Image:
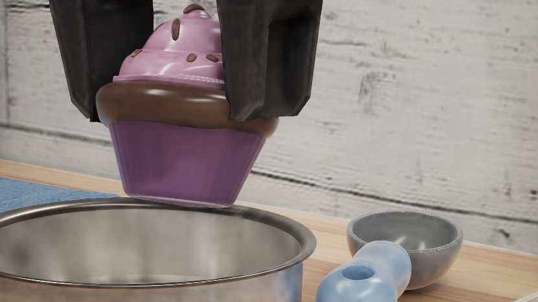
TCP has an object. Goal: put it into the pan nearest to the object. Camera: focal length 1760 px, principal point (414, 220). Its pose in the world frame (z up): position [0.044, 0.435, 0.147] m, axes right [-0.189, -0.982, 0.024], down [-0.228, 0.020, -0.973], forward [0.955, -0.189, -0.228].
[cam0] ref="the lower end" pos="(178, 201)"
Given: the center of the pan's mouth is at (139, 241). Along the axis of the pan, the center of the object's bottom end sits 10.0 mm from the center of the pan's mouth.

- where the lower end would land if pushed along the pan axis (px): (178, 236)
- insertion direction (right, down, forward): [-0.02, 0.97, 0.23]
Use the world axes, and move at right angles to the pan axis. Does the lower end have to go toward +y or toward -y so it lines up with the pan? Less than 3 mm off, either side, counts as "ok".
+y
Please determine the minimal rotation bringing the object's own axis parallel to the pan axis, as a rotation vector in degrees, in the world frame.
[-8, -15, 0]
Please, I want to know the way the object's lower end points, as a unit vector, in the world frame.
[-0.26, 0.13, -0.96]
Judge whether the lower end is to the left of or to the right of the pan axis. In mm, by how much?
right, 10.9 mm
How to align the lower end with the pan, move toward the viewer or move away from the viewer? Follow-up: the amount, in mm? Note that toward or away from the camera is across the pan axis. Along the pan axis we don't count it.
toward, 4.6 mm
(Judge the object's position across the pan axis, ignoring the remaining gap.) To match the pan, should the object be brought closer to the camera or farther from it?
Closer
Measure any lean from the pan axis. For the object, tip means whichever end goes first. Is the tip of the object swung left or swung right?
It's swung left.
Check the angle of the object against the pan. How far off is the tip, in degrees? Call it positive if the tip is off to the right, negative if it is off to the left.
-7°
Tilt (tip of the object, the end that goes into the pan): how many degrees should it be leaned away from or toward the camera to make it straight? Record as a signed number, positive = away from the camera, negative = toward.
16°
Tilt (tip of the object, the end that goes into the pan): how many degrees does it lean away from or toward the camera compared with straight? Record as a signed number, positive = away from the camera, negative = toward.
-16°
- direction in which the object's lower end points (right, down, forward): [-0.10, 0.99, -0.06]
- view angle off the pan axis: 76°
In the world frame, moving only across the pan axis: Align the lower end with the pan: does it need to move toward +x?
no
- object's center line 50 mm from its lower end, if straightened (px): (177, 22)
